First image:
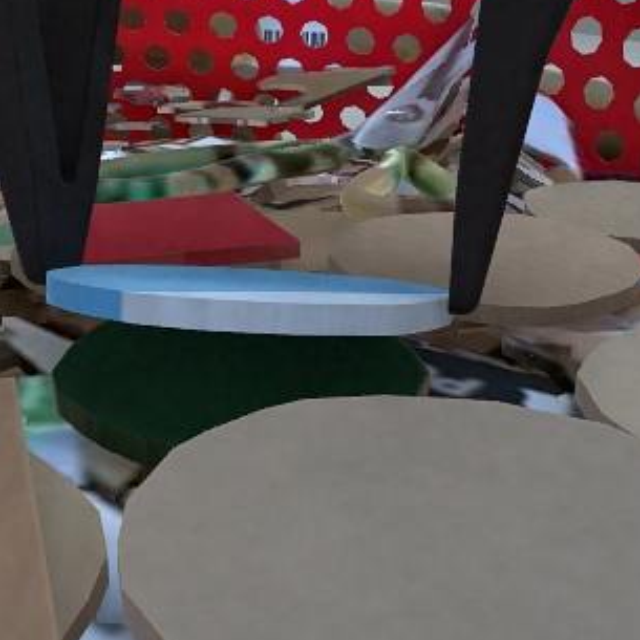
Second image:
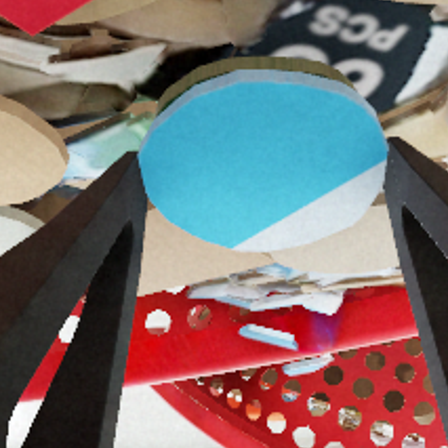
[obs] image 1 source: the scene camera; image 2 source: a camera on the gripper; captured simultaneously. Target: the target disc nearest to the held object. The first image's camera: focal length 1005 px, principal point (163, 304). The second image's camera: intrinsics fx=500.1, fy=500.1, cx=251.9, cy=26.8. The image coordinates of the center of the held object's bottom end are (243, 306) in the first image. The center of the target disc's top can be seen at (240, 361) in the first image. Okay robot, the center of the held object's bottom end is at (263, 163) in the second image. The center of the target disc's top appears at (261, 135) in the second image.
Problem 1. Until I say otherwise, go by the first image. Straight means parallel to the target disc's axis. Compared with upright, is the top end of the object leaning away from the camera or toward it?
away
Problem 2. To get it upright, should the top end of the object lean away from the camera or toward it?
toward
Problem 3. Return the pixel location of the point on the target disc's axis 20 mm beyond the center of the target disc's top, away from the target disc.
(242, 226)
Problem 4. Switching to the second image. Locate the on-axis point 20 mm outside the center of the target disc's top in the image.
(266, 215)
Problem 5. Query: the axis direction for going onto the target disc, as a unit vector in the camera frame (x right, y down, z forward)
[-0.05, -0.72, 0.69]
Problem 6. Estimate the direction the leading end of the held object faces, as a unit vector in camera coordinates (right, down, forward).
[-0.03, -0.52, 0.85]
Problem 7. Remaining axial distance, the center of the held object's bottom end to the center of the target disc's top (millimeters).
8 mm
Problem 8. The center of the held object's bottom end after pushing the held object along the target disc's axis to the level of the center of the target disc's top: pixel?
(261, 133)
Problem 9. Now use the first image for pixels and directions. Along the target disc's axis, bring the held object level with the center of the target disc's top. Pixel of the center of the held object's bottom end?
(242, 359)
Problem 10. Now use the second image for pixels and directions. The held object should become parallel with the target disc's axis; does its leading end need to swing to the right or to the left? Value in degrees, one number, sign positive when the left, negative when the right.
+0.2
